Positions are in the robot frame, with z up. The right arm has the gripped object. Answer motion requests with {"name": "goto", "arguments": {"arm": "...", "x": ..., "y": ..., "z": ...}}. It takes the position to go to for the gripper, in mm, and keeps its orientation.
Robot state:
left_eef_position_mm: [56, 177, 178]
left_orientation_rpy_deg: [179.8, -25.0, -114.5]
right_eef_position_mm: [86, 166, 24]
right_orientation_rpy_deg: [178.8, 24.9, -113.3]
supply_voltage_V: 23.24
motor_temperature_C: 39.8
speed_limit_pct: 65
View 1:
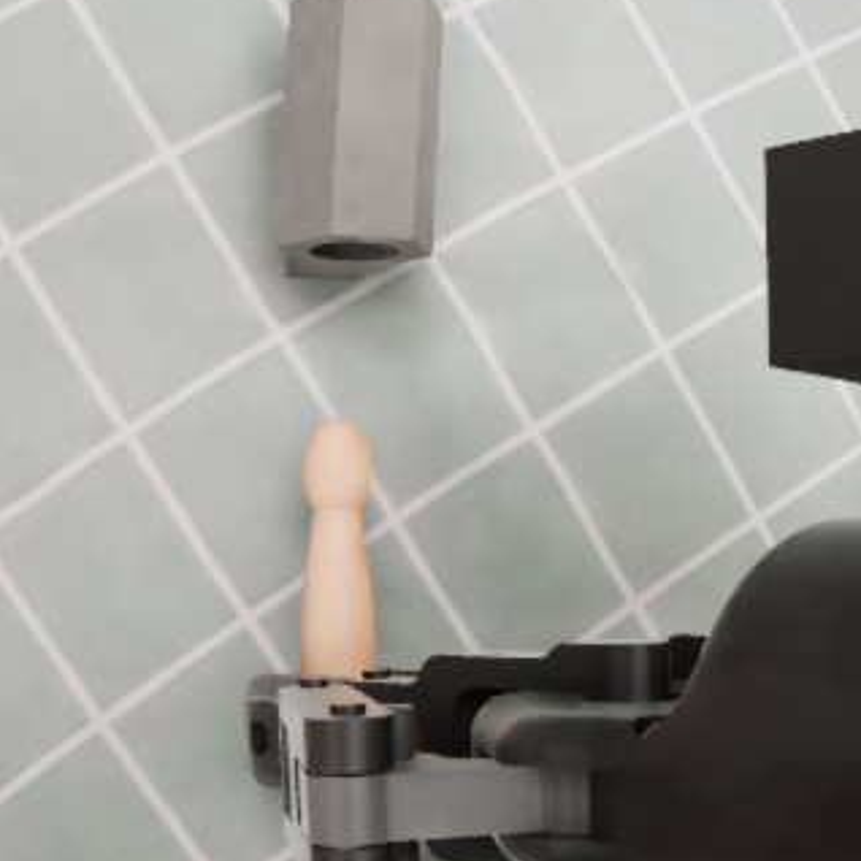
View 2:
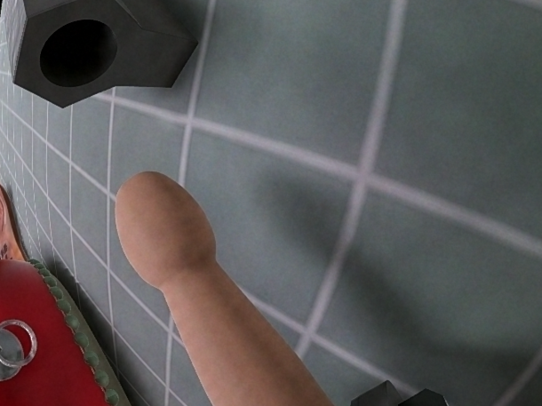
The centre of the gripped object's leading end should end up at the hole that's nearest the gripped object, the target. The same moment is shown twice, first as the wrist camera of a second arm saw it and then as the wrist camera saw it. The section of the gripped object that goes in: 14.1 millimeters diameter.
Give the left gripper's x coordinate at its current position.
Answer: 56
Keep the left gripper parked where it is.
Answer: {"name": "goto", "arguments": {"arm": "left", "x": 56, "y": 177, "z": 178}}
